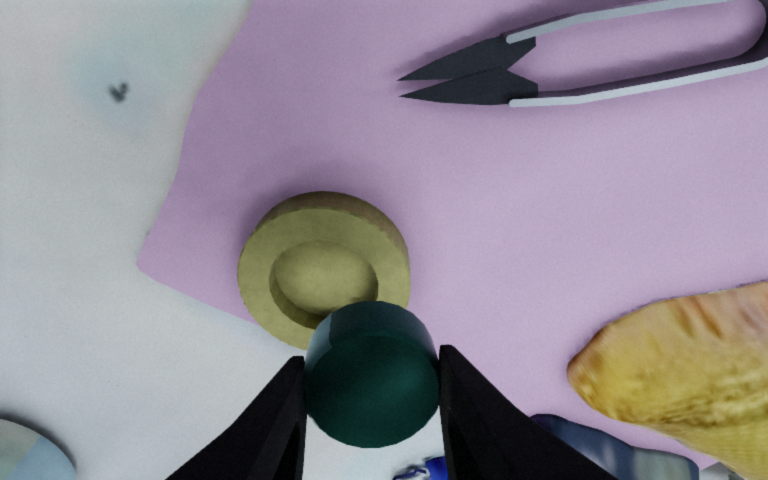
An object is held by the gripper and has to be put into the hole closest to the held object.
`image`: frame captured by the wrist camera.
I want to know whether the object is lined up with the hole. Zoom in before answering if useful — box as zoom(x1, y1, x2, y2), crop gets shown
zoom(210, 80, 610, 480)
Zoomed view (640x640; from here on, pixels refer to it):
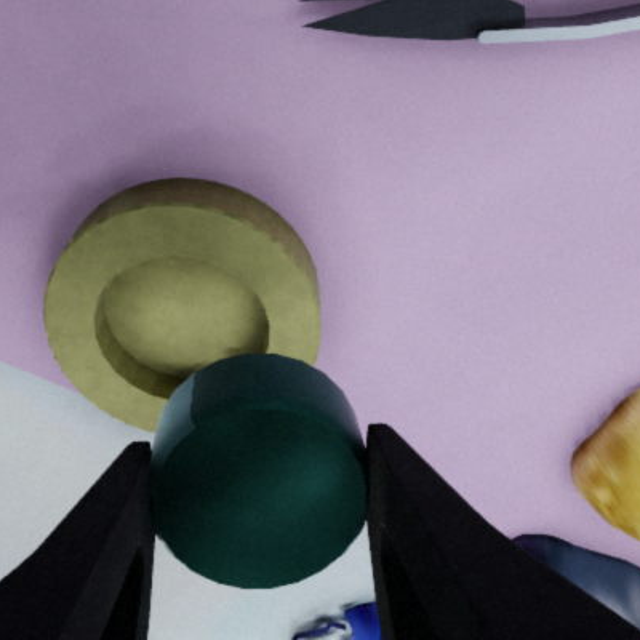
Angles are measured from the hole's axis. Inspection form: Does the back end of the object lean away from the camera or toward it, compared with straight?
The back end leans 10° toward the camera.
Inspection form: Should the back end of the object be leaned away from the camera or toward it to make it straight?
The back end should be leaned 10° away from the camera.
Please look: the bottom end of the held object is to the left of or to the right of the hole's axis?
Right
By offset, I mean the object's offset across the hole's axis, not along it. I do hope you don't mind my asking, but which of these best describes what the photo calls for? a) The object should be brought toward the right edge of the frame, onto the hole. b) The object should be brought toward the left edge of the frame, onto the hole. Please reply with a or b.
b
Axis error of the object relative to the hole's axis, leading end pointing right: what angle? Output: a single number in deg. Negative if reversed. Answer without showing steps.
-3
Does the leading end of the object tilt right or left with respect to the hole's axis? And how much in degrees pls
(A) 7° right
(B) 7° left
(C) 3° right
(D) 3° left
D
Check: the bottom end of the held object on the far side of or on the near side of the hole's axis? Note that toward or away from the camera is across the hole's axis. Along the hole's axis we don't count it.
Near side
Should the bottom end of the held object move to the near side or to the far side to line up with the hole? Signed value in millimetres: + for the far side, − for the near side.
6
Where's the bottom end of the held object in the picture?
(257, 446)
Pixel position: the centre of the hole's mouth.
(181, 331)
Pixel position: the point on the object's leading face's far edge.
(241, 531)
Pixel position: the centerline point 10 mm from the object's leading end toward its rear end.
(259, 482)
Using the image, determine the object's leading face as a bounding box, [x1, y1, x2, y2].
[154, 353, 359, 531]
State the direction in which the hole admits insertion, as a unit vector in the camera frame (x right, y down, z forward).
[0.04, -0.46, 0.89]
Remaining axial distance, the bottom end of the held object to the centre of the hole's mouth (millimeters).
38 mm
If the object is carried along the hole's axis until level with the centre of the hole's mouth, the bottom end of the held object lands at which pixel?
(268, 322)
